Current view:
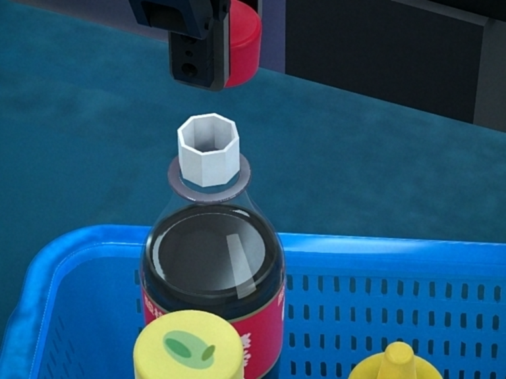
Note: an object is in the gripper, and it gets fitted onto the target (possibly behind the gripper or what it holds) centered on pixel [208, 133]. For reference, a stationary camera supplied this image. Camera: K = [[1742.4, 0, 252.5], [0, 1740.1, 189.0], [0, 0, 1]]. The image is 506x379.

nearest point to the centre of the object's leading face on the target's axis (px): (206, 72)
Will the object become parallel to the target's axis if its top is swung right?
no
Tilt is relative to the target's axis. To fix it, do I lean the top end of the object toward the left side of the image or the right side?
Left side
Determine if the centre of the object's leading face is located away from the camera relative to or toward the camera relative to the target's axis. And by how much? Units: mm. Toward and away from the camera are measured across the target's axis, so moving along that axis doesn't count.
away, 7 mm
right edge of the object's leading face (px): (258, 61)
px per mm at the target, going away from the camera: 1.7
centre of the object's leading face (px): (219, 60)
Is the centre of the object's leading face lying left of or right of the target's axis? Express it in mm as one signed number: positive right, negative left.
5
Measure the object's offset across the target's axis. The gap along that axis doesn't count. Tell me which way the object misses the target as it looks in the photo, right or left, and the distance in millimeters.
Right, 5 millimeters
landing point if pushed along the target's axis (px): (221, 122)
